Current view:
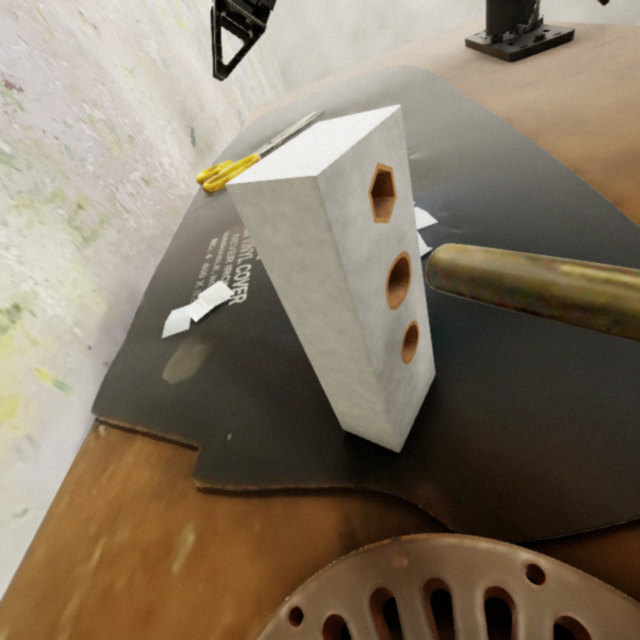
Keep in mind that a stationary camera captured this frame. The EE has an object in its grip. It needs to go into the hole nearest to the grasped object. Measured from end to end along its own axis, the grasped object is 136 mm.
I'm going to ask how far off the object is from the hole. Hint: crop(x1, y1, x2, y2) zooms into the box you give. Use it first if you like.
crop(280, 80, 640, 440)
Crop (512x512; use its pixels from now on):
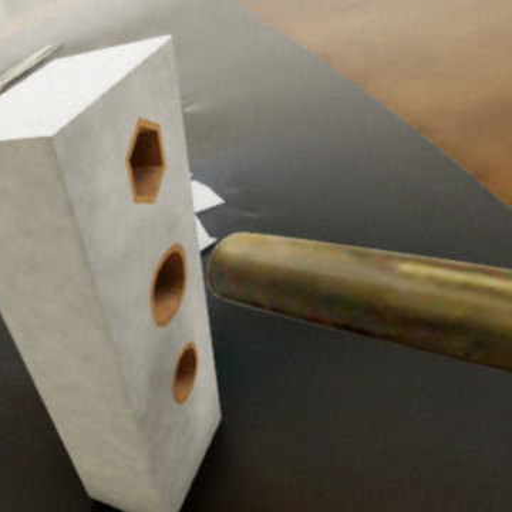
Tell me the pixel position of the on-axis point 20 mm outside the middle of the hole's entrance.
[279, 297]
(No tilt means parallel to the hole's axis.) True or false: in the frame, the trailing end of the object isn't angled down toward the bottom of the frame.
False
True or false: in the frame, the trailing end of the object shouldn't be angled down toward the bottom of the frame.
True
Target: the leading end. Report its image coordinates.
[217, 263]
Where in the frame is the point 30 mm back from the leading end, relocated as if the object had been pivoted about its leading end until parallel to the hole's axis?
[423, 278]
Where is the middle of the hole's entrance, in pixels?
[169, 285]
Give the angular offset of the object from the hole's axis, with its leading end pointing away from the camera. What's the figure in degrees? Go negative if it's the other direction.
6.6
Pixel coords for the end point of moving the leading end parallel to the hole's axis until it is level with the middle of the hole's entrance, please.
[171, 259]
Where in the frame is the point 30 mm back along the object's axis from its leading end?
[414, 302]
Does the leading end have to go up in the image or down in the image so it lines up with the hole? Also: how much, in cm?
Down, 0.5 cm
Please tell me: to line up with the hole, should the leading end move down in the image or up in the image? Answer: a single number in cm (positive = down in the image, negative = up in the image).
0.5
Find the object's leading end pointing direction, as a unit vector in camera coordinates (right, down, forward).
[-0.71, -0.29, 0.64]
